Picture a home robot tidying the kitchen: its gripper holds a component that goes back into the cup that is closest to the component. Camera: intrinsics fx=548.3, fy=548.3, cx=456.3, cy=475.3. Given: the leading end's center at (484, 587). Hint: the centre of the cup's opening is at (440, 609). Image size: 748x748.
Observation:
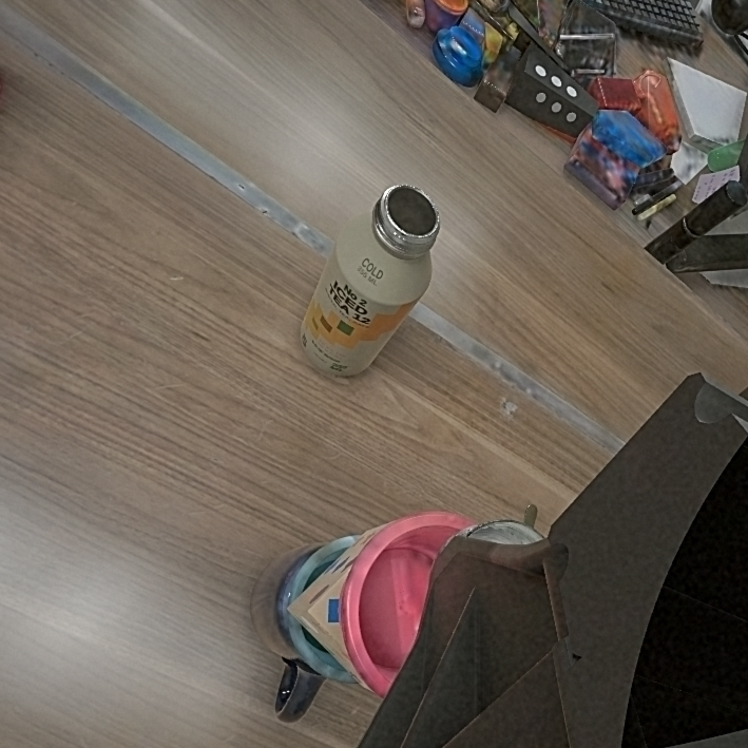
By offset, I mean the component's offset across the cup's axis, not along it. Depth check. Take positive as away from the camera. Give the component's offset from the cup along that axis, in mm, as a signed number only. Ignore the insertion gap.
-2.8

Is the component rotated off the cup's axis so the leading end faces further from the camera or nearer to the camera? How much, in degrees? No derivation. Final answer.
1° further

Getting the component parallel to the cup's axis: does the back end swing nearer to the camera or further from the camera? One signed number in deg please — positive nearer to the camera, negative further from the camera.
-1

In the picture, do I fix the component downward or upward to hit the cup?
Fix it downward in the picture.
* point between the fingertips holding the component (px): (456, 551)
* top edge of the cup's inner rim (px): (442, 525)
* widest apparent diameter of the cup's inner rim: 172 px
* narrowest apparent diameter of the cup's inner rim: 153 px
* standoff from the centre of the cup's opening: 38.4 mm
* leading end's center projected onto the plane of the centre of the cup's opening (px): (434, 588)
